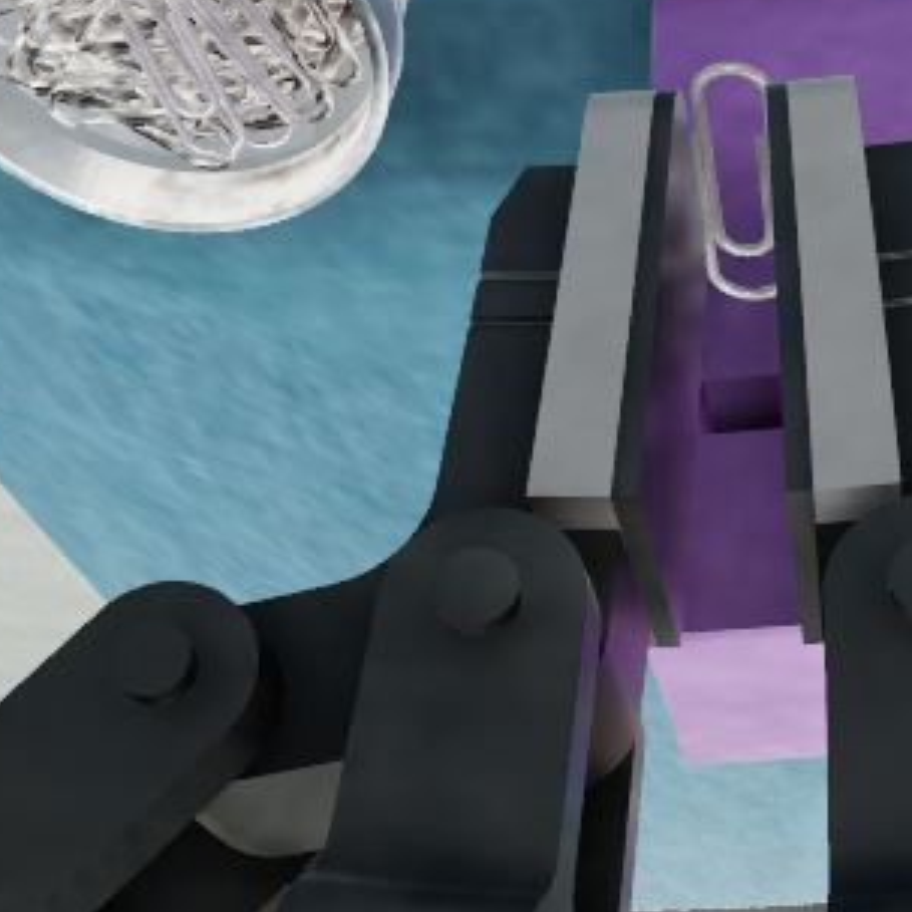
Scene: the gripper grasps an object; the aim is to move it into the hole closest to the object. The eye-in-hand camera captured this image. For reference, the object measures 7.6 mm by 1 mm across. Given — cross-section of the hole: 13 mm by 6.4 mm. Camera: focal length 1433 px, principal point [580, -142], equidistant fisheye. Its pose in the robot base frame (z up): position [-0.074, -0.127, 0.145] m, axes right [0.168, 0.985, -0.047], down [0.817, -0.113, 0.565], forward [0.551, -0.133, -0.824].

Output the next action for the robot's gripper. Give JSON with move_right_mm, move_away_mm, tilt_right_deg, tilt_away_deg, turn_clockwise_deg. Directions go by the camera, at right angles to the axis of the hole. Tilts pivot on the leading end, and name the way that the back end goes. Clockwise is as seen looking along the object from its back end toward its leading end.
{"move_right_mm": -0.6, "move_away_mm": -0.6, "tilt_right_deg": 0, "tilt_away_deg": 0, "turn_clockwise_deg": -8}
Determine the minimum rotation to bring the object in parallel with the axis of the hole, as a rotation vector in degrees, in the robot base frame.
[0, 0, 0]
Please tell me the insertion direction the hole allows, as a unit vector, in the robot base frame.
[1.00, 0.00, 0.00]
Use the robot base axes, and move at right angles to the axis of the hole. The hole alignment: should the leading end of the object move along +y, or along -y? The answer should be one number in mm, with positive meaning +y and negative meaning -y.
-0.6
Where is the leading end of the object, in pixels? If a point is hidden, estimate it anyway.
[753, 297]
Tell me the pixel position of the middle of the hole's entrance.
[761, 402]
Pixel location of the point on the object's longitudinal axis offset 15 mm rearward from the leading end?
[738, 186]
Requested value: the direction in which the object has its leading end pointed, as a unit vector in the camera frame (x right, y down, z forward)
[0.16, 0.82, 0.55]
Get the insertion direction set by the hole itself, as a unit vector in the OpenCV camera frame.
[0.17, 0.82, 0.55]
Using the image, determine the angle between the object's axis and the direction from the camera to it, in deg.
38
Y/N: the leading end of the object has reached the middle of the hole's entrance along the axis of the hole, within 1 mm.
no
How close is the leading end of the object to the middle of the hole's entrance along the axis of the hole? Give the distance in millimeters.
16.2 mm
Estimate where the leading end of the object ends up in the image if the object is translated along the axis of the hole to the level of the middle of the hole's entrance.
[767, 396]
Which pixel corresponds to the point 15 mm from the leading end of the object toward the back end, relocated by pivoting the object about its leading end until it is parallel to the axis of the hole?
[738, 186]
